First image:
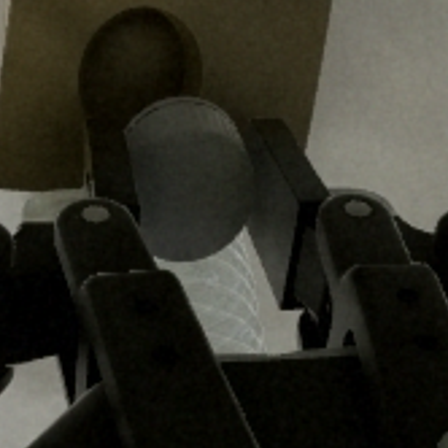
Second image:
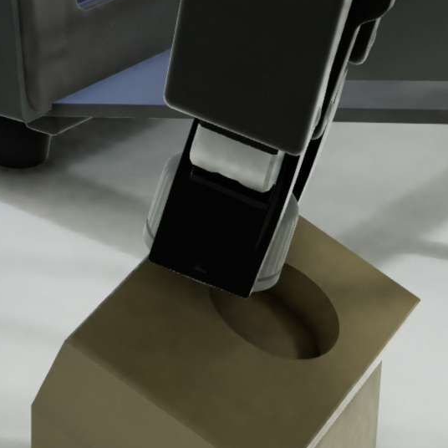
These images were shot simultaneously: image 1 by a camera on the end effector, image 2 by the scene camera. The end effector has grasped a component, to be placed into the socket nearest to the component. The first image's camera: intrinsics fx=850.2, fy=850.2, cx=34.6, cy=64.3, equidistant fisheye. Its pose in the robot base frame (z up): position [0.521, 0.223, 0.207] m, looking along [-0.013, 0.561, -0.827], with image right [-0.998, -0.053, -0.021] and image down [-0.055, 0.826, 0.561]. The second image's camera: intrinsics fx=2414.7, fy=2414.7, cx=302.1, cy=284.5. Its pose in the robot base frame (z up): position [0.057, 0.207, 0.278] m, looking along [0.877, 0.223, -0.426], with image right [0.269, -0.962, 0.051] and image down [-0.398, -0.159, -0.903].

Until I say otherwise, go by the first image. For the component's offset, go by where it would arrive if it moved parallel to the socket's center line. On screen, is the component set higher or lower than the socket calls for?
lower
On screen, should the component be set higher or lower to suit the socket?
higher
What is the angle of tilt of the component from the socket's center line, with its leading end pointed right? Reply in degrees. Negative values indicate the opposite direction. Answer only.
13
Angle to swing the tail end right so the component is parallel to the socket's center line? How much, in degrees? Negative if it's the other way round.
13
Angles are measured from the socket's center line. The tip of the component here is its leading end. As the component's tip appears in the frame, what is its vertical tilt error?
Tip tilted up
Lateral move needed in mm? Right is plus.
-5.7 mm
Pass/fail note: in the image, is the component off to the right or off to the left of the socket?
Off to the right
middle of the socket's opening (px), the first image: (141, 77)
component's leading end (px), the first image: (178, 162)
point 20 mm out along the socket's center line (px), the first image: (175, 96)
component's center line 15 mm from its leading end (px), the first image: (188, 195)
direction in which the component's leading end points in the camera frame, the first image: [0.02, -0.32, 0.95]
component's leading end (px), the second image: (211, 253)
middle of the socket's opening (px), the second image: (274, 305)
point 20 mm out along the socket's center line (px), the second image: (312, 241)
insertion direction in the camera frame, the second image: [-0.39, 0.66, 0.64]
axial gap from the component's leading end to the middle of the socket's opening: 8.6 mm
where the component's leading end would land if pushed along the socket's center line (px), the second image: (195, 281)
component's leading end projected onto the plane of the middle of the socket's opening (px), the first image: (164, 151)
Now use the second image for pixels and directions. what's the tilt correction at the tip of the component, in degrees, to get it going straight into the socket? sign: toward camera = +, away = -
-13°
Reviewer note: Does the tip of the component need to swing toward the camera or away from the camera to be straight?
The tip needs to swing 13° away from the camera.
